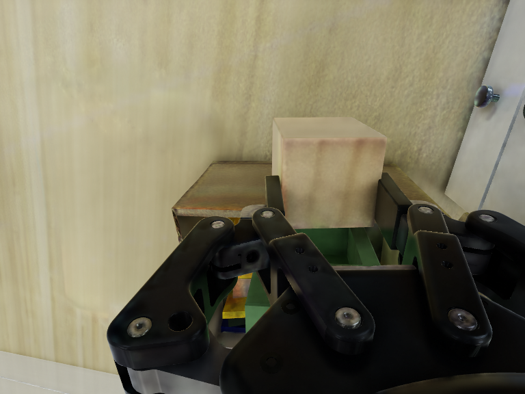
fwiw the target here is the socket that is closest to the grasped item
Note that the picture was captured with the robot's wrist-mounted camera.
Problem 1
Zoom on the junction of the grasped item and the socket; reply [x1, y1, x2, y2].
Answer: [190, 70, 470, 350]
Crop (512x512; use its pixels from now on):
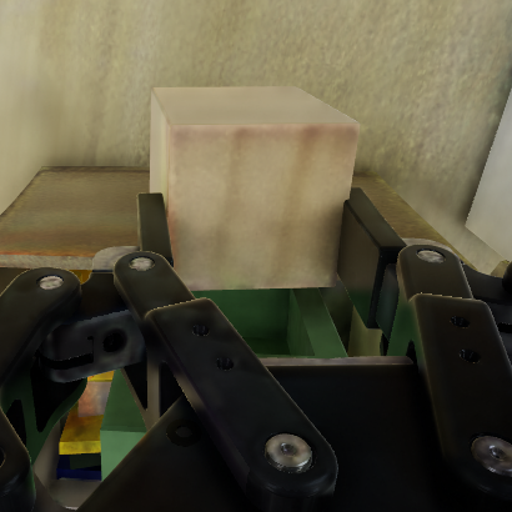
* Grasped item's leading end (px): (231,250)
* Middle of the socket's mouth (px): (229,313)
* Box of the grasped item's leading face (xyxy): [148, 218, 336, 292]
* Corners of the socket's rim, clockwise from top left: (163,279), (290,283), (315,356), (153,349)
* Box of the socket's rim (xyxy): [153, 279, 315, 356]
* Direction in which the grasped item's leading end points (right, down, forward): [0.00, 0.92, 0.40]
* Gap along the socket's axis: 0.028 m
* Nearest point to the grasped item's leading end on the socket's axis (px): (232,237)
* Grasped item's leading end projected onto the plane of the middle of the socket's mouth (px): (228,329)

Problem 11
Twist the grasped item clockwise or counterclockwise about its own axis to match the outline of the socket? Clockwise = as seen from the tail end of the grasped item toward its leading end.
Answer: Clockwise

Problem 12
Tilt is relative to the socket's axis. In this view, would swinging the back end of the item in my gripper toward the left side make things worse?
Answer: No

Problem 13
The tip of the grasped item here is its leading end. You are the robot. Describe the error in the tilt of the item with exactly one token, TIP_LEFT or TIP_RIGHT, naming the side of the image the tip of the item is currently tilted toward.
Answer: TIP_LEFT

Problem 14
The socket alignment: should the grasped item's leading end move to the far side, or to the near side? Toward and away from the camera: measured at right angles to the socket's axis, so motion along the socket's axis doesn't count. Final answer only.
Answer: Far side

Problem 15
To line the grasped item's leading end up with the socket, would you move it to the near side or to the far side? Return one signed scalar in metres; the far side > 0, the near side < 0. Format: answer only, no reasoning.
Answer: 0.012

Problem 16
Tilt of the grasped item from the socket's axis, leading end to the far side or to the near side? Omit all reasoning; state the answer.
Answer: Far side

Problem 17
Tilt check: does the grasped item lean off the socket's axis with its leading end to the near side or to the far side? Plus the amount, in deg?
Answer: 3 deg to the far side
